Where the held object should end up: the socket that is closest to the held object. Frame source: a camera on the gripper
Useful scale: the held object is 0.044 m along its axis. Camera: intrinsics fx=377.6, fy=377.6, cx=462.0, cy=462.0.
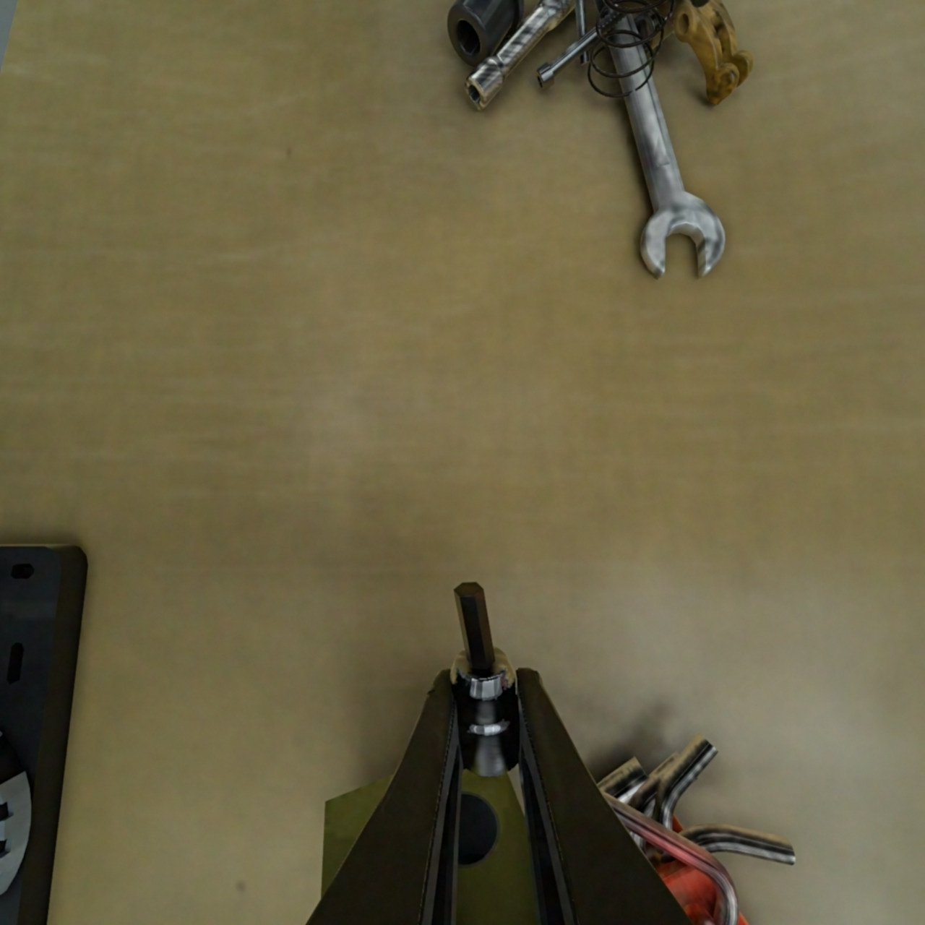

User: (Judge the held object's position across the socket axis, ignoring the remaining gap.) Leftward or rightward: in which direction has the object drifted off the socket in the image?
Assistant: Rightward
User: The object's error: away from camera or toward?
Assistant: Toward the camera.
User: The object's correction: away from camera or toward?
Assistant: Away from the camera.
